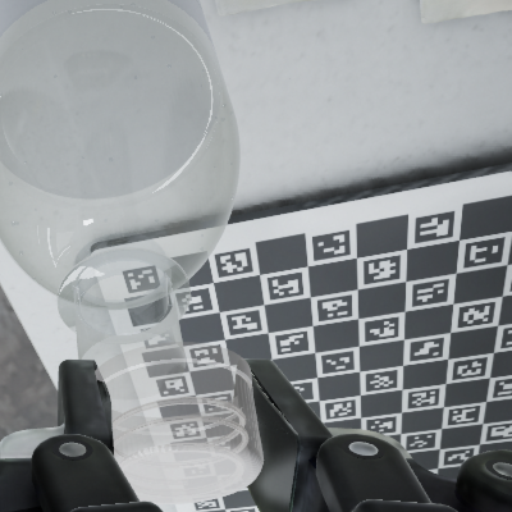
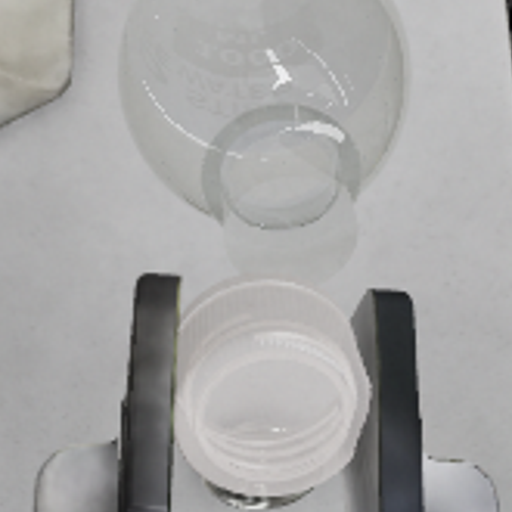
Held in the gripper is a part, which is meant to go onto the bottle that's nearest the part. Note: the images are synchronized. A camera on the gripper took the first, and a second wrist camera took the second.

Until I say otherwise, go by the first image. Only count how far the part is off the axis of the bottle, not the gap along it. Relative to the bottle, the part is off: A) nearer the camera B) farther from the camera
A
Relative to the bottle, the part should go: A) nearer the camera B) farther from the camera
B
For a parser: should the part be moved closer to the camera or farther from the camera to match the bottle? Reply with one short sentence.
It should be moved farther from the camera.
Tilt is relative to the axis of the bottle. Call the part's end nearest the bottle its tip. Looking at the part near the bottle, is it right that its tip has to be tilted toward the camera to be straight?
No
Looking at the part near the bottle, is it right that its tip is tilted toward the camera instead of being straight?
Yes
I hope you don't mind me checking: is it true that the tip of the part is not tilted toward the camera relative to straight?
No
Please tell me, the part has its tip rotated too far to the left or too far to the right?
Too far to the right.
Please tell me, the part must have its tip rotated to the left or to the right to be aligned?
To the left.
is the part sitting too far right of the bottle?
yes
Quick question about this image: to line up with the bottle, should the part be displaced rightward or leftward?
It should be displaced leftward.
